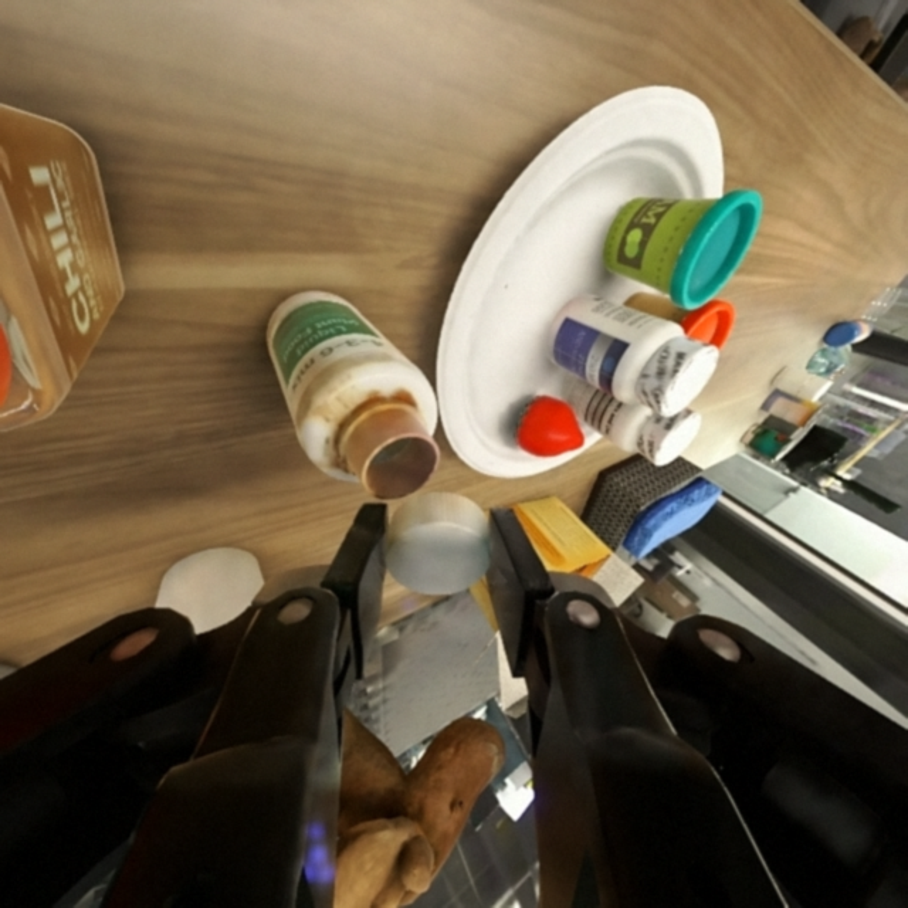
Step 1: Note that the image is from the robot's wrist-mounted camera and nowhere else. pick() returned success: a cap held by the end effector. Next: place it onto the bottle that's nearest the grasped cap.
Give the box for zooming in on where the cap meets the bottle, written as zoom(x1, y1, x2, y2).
zoom(290, 410, 500, 620)
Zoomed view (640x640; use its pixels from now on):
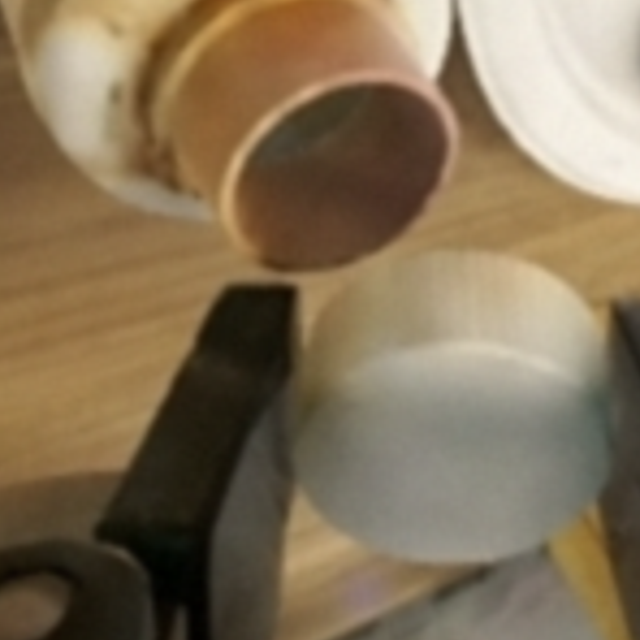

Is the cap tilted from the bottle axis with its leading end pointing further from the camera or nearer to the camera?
Further

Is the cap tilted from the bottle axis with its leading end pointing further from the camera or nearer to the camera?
Further

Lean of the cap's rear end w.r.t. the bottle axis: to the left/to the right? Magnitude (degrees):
23° left

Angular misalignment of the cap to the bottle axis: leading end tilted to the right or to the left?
Right

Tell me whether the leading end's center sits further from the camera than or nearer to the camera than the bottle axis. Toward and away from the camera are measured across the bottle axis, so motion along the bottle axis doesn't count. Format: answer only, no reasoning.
Further

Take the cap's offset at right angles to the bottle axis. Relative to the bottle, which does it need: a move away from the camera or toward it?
toward
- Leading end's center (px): (454, 362)
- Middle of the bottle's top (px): (345, 179)
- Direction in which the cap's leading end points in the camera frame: [-0.04, -0.54, 0.84]
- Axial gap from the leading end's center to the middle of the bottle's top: 11.5 mm
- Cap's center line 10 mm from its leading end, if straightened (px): (510, 449)
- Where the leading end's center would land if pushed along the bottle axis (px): (400, 277)
